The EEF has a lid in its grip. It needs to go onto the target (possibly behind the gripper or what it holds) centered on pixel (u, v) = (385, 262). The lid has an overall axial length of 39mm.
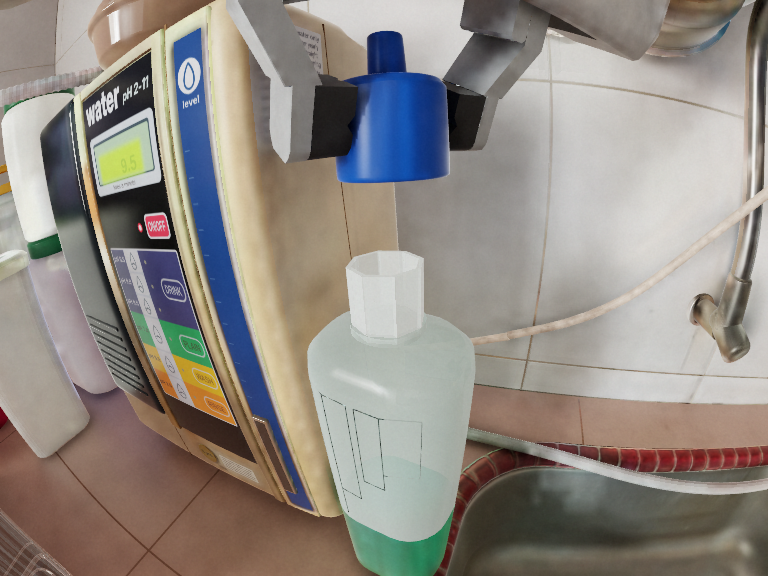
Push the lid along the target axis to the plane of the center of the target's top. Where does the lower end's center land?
(397,270)
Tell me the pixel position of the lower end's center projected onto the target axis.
(380,174)
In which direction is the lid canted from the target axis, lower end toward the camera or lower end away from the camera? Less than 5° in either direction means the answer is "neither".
neither
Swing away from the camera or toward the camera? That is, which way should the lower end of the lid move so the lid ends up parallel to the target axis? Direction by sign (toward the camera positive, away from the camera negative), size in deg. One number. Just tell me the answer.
-1
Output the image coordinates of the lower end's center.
(393,176)
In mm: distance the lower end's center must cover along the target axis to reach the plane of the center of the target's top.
26.1 mm
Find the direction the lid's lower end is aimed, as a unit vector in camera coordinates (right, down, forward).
[0.06, 0.92, 0.39]
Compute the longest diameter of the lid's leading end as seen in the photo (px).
113 px
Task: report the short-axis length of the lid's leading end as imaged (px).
10 px
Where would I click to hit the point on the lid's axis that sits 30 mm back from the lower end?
(386,63)
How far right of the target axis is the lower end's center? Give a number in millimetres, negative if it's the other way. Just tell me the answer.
3.4
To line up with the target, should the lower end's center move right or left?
Left
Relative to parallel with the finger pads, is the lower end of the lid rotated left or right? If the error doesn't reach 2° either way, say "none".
none
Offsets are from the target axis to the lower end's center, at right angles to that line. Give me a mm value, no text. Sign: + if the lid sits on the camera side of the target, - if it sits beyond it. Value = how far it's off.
6.9
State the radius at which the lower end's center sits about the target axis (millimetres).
7.7 mm
